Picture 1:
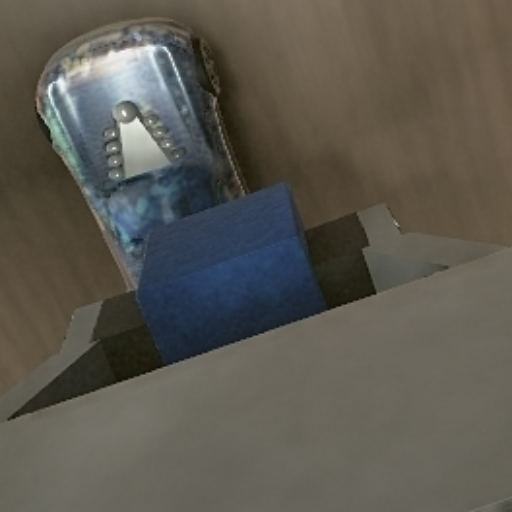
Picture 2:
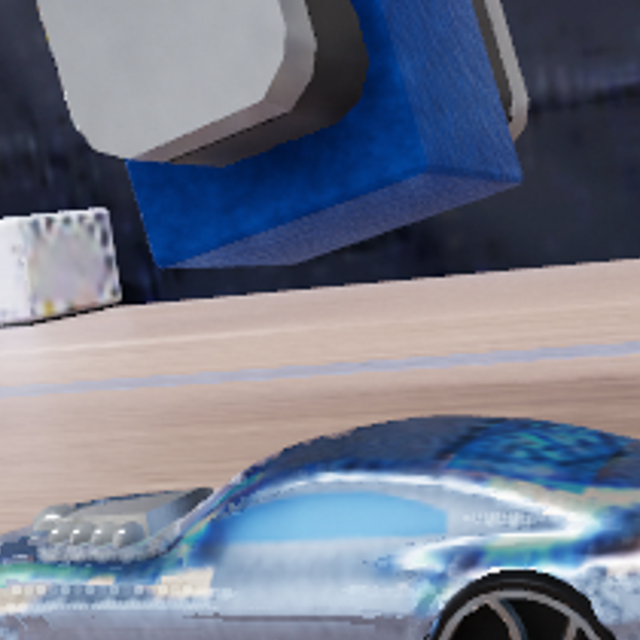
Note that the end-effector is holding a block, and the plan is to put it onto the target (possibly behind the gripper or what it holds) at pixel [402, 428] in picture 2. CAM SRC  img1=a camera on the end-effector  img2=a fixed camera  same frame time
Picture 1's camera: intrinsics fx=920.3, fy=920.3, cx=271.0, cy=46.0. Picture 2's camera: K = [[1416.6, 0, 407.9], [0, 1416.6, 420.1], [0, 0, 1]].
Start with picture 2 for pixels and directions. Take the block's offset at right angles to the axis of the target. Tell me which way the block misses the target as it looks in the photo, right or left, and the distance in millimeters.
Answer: Left, 2.2 millimeters

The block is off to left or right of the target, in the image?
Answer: Left

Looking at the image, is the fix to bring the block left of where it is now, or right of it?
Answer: The fix is to bring it right.

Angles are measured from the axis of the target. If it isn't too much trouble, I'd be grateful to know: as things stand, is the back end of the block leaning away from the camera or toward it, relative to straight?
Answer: Away

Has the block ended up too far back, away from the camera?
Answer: Yes

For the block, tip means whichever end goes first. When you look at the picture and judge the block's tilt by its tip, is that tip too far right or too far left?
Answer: The tip is too far right.

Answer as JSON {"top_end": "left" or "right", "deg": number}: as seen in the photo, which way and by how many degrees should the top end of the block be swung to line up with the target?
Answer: {"top_end": "right", "deg": 9.4}
